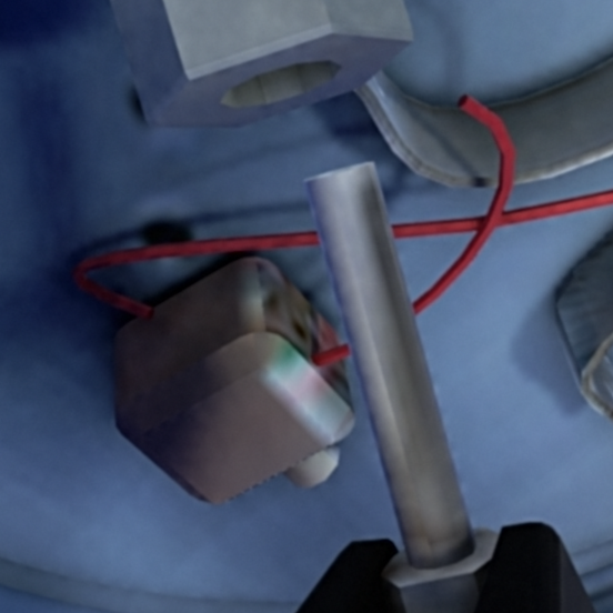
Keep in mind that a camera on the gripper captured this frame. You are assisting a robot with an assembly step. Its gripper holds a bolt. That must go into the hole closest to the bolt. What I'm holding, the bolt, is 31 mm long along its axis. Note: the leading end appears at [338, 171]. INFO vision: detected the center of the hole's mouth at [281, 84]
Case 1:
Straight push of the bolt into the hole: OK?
Not yet. Swing the bolt's rear end 2° to the right and 14° toward the viewer, pivoting on its leading end. Shift the bolt 1.9 mm to the left. Then slide it straight in.
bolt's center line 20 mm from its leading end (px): [416, 458]
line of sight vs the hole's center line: 76°
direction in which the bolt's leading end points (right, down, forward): [-0.26, -0.96, -0.12]
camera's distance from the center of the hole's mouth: 9.7 cm
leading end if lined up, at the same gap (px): [311, 179]
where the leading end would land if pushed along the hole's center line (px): [308, 76]
